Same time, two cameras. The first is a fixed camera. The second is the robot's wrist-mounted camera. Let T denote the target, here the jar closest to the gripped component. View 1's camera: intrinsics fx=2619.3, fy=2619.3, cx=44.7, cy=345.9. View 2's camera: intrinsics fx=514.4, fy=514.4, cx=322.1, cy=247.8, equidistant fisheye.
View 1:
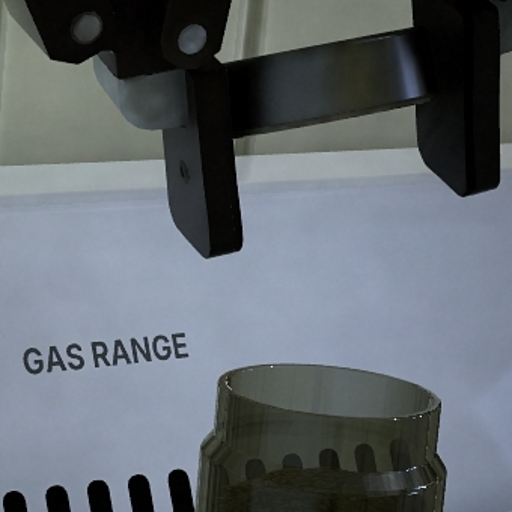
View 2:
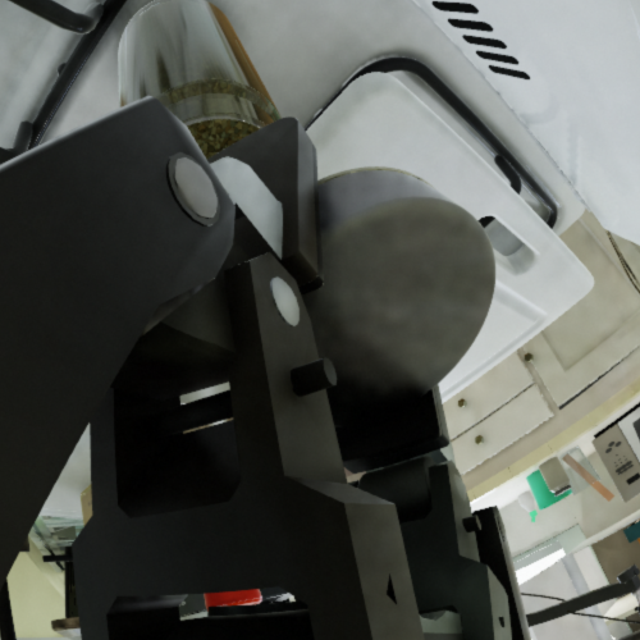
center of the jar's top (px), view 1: [329, 389]
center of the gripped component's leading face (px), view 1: [317, 121]
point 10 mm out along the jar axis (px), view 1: [334, 336]
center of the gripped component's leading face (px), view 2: [352, 286]
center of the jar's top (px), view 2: [214, 184]
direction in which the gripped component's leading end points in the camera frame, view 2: [-0.40, -0.46, 0.79]
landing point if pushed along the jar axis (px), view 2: [281, 143]
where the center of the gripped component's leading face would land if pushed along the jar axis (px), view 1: [293, 363]
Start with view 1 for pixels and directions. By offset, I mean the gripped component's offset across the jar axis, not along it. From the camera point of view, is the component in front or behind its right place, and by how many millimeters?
Behind, 18.2 mm
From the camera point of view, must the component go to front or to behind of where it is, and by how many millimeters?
To front, 18.2 mm
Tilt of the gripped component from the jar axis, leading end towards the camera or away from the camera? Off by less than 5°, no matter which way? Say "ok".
towards
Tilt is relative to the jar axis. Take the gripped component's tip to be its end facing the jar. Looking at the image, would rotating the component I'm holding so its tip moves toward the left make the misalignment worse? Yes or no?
No
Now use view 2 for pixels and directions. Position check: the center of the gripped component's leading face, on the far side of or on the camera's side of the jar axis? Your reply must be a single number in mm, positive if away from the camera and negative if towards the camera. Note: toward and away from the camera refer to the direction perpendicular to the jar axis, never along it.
-4.4
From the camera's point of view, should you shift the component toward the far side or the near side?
The far side
